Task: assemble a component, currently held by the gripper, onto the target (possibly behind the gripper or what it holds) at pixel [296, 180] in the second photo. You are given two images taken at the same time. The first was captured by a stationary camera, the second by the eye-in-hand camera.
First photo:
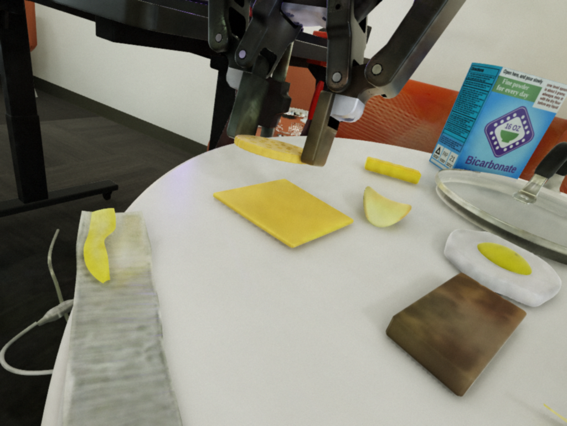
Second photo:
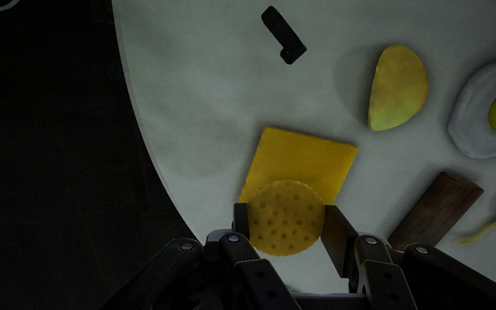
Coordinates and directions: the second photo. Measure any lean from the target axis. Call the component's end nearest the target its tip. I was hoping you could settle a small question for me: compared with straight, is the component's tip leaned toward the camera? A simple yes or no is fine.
No
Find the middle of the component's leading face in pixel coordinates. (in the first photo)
(274, 152)
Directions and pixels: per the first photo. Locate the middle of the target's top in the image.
(286, 206)
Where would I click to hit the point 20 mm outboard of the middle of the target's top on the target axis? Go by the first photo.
(294, 176)
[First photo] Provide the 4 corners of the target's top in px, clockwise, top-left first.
(212, 191), (282, 178), (356, 219), (291, 247)
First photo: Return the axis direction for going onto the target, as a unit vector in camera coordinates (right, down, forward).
[-0.23, 0.86, 0.45]
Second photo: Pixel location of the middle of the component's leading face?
(283, 217)
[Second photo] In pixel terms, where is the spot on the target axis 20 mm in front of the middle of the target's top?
(303, 198)
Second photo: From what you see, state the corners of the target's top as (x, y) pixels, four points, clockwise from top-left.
(262, 125), (361, 147), (323, 225), (235, 210)
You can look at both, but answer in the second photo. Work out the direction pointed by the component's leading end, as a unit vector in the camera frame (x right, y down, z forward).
[-0.04, -0.35, 0.94]
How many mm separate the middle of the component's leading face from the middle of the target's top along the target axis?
31 mm
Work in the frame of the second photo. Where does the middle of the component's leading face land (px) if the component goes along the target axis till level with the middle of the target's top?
(274, 186)
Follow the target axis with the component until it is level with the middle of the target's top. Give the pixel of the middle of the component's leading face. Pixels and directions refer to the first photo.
(263, 199)
